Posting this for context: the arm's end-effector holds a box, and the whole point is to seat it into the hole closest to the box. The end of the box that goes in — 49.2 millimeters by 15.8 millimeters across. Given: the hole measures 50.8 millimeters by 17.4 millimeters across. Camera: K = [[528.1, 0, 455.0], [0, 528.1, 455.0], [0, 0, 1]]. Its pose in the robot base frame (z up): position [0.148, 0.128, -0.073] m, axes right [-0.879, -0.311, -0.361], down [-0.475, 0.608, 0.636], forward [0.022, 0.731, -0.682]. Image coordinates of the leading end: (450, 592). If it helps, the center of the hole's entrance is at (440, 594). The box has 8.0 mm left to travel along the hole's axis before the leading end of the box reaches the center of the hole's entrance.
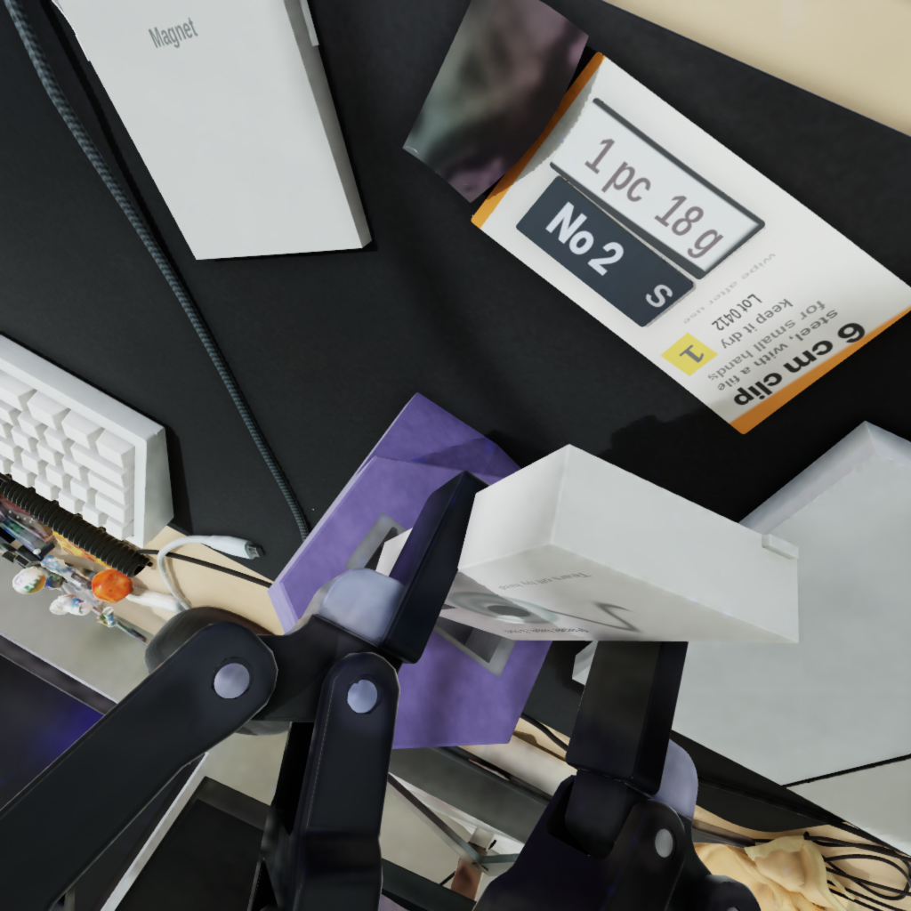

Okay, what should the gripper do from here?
Twist the box 16.9° clockwise, as seen from its back end. Then guide it straight in.
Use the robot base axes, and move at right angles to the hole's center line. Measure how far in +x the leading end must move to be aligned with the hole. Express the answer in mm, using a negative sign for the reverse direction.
-0.2
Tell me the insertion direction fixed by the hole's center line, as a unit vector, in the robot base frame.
[0.24, 0.94, -0.24]
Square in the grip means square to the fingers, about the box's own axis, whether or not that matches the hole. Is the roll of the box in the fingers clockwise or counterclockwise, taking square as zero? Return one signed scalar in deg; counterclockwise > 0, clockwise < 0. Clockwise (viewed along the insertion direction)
11.2
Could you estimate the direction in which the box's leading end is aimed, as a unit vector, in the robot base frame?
[0.24, 0.94, -0.26]
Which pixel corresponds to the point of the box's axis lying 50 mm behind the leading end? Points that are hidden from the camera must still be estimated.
(539, 575)
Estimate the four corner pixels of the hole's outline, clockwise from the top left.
(392, 525), (512, 615), (489, 663), (361, 571)
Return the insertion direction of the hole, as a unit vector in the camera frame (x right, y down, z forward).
[-0.42, 0.31, 0.85]
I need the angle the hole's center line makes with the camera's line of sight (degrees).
23.9°
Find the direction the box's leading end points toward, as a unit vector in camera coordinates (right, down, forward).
[-0.41, 0.30, 0.86]
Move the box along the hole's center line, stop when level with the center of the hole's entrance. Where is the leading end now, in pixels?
(440, 594)
